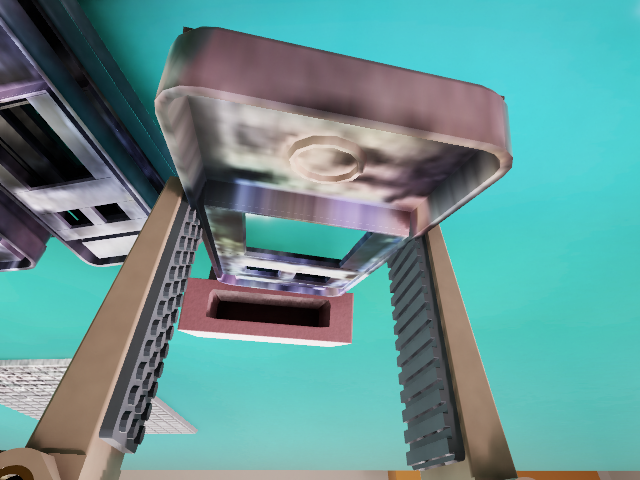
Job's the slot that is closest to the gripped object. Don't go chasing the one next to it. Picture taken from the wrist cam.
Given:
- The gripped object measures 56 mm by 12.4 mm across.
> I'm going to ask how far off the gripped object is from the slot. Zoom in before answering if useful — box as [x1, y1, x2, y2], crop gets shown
[100, 0, 440, 340]
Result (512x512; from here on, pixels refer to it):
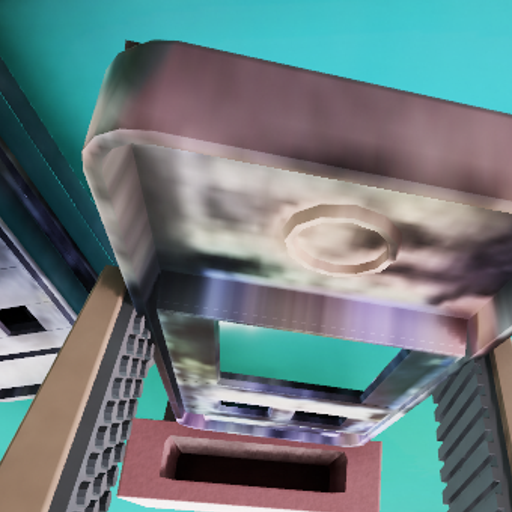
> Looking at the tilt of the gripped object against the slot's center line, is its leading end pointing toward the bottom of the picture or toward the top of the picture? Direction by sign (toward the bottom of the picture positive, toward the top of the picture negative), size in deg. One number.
1
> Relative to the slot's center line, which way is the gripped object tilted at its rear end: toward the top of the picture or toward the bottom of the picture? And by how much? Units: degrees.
up, 1°
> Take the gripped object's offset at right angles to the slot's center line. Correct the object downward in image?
Yes
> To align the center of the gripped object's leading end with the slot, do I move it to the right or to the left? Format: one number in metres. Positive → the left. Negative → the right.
0.005
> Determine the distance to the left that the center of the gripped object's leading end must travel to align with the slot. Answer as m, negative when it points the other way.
0.005
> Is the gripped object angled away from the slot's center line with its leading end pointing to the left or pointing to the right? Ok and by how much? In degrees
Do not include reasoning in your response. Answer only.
left, 2°
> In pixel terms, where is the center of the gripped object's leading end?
(273, 419)
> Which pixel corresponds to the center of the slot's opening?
(256, 464)
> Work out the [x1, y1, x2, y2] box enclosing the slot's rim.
[158, 435, 347, 494]
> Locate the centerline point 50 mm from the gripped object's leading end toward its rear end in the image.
(291, 372)
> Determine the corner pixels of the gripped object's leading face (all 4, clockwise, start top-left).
(196, 391), (351, 411), (348, 447), (189, 428)
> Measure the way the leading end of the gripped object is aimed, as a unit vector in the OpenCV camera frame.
[-0.18, 0.31, 0.93]
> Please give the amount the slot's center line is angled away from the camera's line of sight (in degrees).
7°
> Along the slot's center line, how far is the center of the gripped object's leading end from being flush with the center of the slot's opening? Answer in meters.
Hard to tell when looking along the axis: about 0.000 to 0.012 m. A side view would help.
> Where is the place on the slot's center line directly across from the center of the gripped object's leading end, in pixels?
(256, 463)
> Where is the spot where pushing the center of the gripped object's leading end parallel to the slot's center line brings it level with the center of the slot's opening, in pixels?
(272, 421)
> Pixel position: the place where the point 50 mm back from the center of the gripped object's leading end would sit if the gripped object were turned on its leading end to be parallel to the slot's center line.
(285, 375)
